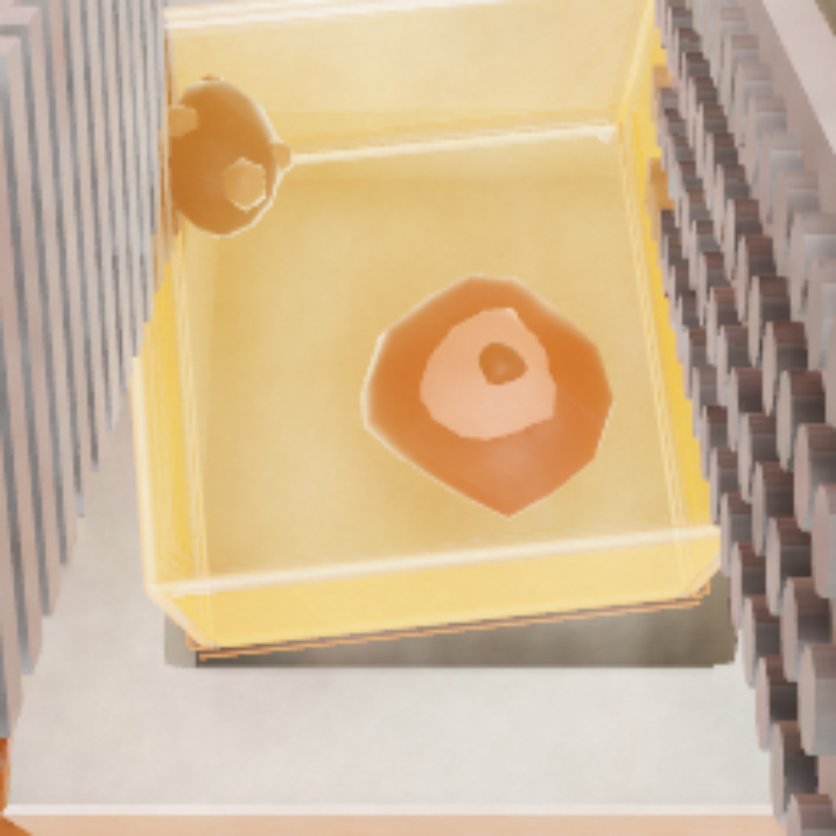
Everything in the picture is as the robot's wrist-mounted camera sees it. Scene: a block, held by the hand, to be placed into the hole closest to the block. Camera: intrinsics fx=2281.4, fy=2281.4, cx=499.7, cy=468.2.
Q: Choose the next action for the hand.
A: Tilt the block's tail end 4° left, pivoting on its leading end. Turn it 7° clockwise, as seen from its tail end. Shift the block 1.7 mm right. Then guide it straight in.
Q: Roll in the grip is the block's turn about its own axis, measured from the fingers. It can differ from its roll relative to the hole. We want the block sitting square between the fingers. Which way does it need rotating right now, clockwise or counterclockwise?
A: It needs rotating clockwise, by 7°.
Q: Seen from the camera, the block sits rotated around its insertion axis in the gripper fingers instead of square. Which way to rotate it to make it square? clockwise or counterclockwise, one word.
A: clockwise
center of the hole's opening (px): [452, 377]
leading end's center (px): [422, 376]
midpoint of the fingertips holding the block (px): [412, 39]
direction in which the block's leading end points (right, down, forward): [-0.02, 0.33, 0.94]
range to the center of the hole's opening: 13.1 cm
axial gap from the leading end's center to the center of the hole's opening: 2.6 mm
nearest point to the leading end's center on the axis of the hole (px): [449, 361]
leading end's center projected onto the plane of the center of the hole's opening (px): [425, 391]
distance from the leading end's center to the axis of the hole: 1.8 mm
